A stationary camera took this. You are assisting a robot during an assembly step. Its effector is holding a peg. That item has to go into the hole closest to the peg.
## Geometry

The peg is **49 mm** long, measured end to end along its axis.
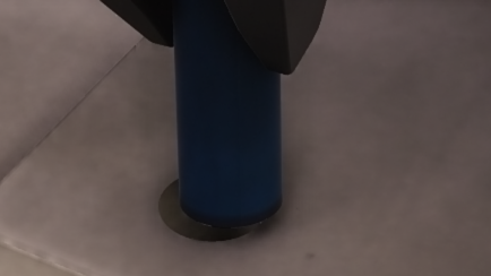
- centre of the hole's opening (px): (213, 205)
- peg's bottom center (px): (231, 202)
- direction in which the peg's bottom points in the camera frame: [0.07, 0.82, 0.56]
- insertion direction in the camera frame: [0.06, 0.74, 0.67]
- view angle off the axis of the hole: 49°
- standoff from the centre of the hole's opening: 2 mm
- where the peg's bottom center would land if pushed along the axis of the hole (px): (231, 212)
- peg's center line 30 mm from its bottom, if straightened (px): (229, 50)

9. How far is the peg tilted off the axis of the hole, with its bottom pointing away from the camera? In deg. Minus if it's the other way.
-8

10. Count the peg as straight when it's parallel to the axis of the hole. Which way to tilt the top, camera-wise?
Toward the camera.

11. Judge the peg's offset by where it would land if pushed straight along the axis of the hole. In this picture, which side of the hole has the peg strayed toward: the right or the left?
It has strayed toward the right.

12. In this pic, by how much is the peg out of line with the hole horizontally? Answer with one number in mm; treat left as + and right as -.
-3 mm

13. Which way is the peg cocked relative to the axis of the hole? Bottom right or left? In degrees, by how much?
right, 1°

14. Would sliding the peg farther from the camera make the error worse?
No

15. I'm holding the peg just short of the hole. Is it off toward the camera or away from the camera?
It's off toward the camera.
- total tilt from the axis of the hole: 8°
